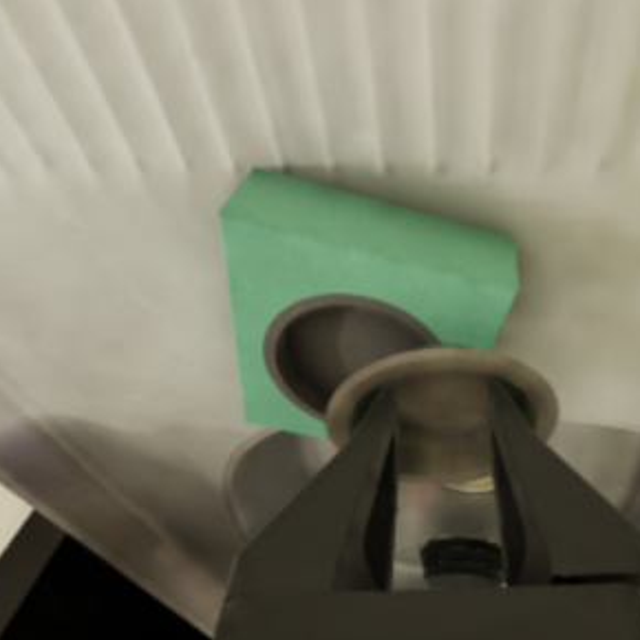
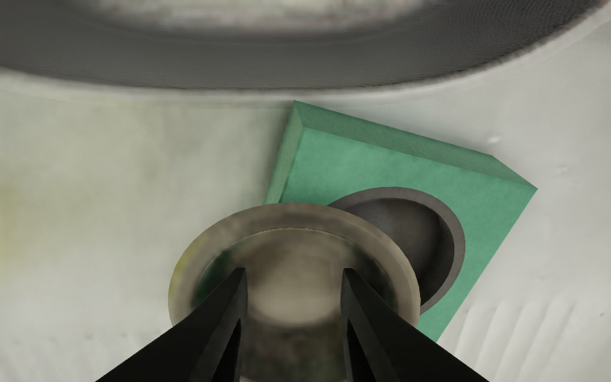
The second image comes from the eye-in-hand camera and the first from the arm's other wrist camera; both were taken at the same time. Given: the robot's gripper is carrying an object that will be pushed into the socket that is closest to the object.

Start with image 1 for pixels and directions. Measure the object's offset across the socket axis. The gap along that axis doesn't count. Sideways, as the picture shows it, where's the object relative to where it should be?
Too far right
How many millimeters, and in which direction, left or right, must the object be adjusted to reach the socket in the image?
26.8 mm, left
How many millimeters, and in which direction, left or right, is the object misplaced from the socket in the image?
26.8 mm, right
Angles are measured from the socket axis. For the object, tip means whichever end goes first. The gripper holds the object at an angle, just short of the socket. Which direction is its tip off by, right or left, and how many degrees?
Left, 8 degrees
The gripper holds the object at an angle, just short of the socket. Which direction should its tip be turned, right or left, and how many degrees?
Right, 8 degrees
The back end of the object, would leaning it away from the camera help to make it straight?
No
